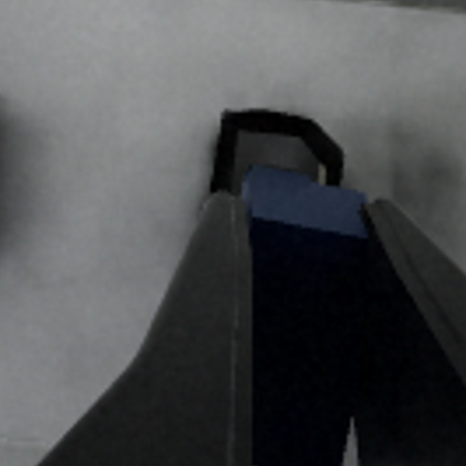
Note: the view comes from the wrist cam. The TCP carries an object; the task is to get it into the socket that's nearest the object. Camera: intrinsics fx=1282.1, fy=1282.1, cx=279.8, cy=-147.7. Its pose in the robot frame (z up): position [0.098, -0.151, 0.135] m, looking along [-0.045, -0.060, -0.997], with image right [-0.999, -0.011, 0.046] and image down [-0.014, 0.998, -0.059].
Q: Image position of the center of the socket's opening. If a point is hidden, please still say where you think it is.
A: (274, 222)
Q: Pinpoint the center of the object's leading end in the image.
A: (277, 252)
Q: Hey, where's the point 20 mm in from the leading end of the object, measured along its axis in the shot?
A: (291, 327)
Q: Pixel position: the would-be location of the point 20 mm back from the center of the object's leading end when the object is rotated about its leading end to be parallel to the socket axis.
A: (287, 310)
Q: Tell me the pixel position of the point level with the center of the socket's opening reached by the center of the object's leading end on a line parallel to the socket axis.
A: (275, 240)
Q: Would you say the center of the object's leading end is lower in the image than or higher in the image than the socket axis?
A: Lower
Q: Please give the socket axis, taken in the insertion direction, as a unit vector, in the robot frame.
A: [0.00, 0.00, -1.00]
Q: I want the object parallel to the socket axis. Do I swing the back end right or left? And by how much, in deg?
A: Left, 1.1°
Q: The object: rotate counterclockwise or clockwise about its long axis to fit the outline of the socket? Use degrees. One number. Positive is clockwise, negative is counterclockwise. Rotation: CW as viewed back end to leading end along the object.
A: -5.3
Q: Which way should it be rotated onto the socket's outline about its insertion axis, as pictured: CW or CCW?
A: CCW
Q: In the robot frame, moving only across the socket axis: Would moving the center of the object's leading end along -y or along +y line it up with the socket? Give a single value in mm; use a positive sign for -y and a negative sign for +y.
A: +1.9
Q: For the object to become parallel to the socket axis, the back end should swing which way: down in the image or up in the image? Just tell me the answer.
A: Up
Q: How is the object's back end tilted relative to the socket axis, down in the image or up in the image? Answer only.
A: Down
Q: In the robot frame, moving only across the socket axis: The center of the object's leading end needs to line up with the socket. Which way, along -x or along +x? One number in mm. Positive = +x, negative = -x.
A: 0.0
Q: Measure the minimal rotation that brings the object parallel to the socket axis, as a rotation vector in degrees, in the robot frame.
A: [4, 1, 0]
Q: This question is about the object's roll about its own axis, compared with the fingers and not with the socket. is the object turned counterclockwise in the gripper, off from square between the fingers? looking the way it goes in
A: no
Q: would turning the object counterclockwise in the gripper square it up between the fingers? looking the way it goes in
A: yes
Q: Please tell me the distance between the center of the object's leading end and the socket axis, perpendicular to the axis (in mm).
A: 1.9 mm
